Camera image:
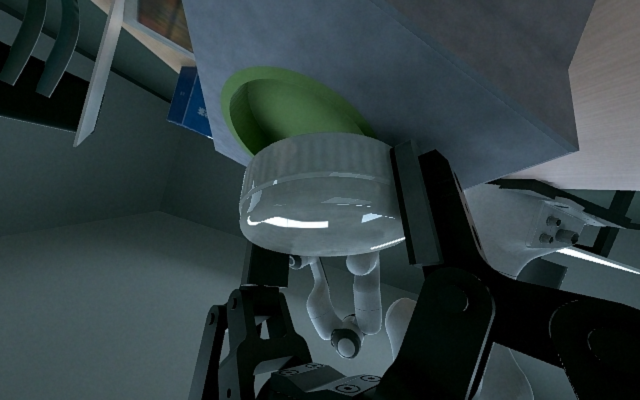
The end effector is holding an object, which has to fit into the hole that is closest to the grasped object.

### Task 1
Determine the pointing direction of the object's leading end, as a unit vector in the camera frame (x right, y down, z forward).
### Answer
[-0.01, -0.89, 0.45]
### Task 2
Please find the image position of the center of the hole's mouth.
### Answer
(299, 151)
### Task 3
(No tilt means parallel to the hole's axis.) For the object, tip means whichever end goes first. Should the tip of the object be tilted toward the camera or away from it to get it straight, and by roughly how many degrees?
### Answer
Toward the camera, 8°
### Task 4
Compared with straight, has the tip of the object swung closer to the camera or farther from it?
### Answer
farther
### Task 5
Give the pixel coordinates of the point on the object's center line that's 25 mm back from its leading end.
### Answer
(327, 242)
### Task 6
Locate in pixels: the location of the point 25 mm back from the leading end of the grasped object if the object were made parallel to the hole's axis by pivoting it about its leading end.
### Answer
(303, 238)
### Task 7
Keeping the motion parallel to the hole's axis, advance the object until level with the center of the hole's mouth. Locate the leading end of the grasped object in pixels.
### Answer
(337, 162)
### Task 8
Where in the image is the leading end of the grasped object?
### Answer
(326, 187)
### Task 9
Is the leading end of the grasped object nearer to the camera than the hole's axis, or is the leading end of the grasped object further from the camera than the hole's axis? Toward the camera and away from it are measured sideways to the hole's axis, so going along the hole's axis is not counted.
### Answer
Nearer
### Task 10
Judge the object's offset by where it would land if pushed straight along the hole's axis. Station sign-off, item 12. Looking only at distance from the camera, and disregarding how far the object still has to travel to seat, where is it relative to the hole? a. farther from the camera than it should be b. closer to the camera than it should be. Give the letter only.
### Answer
b
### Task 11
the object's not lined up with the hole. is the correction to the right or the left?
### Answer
to the left
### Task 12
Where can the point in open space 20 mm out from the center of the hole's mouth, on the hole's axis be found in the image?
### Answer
(281, 183)
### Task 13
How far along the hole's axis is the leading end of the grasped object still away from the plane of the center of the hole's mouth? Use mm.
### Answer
15 mm
